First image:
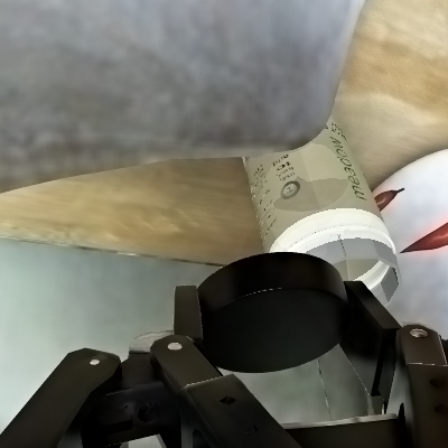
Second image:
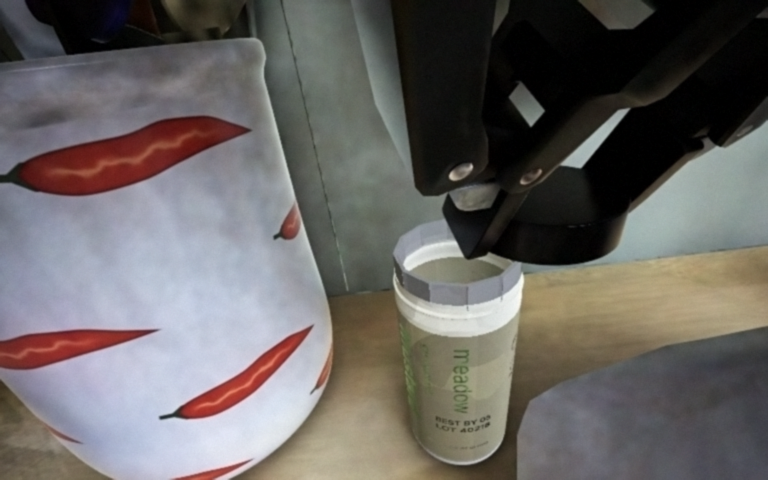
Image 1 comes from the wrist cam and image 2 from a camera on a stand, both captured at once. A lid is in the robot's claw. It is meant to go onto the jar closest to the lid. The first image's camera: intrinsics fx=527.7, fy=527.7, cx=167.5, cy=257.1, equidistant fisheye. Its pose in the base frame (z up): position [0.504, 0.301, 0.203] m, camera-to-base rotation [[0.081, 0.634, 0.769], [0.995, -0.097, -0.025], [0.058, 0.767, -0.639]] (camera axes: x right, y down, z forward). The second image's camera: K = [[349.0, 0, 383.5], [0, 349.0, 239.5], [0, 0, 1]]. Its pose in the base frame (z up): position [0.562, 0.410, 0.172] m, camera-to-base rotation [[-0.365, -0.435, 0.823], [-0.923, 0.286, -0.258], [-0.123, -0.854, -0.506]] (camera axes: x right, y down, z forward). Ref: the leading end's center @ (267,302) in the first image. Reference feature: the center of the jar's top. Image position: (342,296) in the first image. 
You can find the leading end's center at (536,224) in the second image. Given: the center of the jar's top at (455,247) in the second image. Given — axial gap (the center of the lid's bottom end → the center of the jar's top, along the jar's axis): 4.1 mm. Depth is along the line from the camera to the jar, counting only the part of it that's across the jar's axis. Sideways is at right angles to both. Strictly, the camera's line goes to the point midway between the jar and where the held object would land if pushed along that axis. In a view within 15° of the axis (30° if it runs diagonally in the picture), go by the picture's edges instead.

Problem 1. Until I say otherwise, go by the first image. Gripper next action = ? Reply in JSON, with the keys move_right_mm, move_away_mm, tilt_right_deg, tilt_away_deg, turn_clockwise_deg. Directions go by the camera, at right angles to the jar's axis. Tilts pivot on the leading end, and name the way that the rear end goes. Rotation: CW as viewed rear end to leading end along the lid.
{"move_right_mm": 25.1, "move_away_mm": 15.0, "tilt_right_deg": 1, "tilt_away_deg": 1, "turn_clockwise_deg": 0}
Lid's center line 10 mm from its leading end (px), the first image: (272,328)
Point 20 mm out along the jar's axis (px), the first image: (357,345)
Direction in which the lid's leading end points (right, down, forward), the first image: [-0.04, -0.76, 0.65]
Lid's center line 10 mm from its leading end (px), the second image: (540,198)
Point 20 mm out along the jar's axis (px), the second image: (454,195)
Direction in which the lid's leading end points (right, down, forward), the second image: [0.10, 0.85, 0.52]
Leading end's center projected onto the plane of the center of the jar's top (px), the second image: (535,234)
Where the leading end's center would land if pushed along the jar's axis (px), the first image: (265,292)
